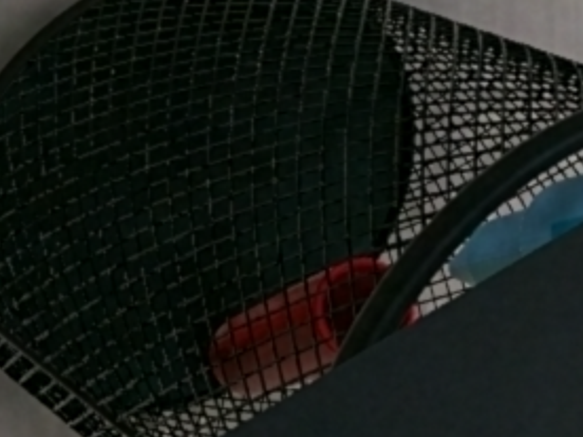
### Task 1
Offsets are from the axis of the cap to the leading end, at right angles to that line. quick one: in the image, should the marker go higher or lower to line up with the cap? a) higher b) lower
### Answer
b
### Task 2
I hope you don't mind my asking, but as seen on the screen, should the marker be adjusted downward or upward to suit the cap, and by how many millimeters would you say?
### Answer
Downward, 0.8 mm
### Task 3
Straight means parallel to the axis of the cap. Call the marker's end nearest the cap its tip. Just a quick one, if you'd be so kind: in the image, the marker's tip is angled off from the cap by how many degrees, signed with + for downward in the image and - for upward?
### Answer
-4°
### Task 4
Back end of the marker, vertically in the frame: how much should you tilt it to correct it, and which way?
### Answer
4°, up
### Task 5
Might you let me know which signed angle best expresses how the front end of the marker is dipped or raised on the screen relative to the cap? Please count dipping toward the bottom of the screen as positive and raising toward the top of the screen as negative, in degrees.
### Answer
-4°
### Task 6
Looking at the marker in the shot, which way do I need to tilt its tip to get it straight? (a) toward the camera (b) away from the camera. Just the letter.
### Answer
a
